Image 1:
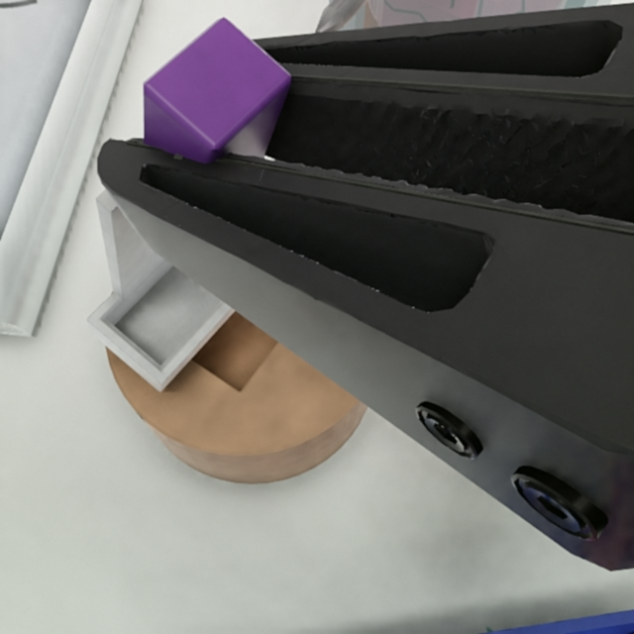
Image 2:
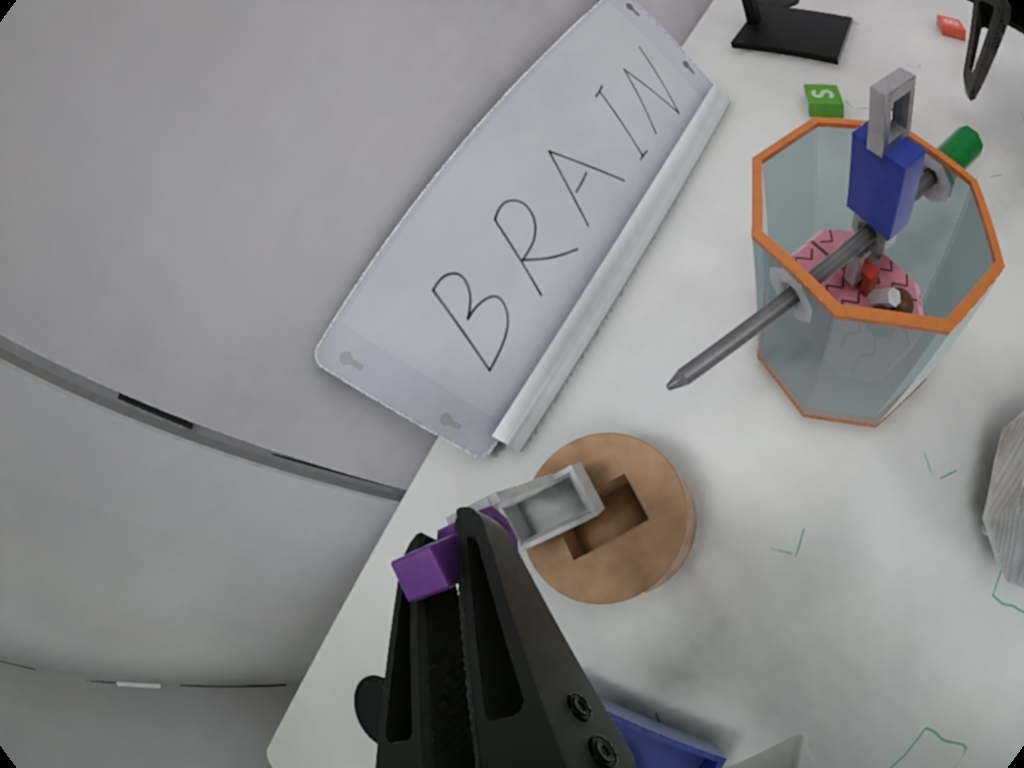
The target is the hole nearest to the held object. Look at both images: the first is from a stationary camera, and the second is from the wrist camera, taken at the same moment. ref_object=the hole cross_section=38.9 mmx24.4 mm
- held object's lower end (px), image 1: (176, 309)
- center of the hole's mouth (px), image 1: (247, 314)
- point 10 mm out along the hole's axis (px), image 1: (243, 298)
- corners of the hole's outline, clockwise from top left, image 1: (253, 244), (321, 285), (239, 392), (168, 344)
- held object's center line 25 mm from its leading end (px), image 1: (181, 283)
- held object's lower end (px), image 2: (556, 504)
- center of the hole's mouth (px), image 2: (599, 517)
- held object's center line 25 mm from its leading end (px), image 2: (537, 514)
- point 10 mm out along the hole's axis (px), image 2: (591, 515)
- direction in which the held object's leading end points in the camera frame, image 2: [0.39, 0.10, 0.92]
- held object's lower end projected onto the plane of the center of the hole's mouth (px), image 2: (564, 506)
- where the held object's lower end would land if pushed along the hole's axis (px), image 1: (183, 324)

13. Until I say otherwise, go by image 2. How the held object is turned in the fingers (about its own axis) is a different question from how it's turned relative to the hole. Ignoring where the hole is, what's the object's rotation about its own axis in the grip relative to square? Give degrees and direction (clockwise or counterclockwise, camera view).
5° clockwise

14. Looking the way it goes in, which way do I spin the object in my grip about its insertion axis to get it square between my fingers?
Counterclockwise

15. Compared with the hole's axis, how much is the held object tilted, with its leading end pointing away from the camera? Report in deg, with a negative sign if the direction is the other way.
11

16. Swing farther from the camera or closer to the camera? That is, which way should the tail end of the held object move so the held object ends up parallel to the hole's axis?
farther

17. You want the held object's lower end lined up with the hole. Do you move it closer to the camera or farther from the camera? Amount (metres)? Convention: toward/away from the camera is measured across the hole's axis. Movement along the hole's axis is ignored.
0.018 m closer

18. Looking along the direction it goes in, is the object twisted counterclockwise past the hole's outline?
No.

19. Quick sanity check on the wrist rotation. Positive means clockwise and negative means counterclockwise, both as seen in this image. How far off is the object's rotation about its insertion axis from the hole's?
3°

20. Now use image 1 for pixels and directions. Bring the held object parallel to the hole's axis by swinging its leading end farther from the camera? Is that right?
no
